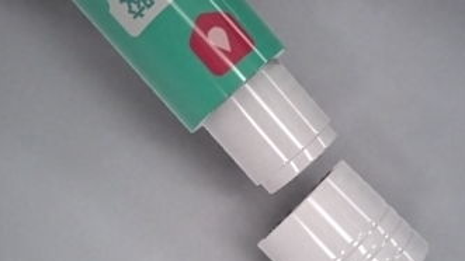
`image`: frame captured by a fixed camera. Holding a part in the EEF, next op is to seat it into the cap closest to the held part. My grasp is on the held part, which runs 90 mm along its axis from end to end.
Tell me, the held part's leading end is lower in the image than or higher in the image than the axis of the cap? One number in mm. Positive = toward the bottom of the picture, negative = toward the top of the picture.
-6

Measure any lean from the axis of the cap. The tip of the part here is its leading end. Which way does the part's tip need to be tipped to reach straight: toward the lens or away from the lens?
Toward the lens, by 6°.

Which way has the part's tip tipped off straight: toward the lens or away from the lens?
Away from the lens, by 6°.

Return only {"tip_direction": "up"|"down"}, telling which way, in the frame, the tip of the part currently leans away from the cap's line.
{"tip_direction": "down"}

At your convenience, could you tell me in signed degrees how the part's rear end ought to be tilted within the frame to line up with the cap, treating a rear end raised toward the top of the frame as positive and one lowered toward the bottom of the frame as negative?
-4°

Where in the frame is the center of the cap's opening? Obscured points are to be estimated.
[299, 202]

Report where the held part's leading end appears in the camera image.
[303, 164]

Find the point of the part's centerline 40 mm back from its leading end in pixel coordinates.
[166, 9]

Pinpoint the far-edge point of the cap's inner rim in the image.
[299, 201]

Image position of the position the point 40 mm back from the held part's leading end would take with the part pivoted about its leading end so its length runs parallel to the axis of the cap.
[160, 22]

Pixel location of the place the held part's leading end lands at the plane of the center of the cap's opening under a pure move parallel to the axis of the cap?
[321, 181]
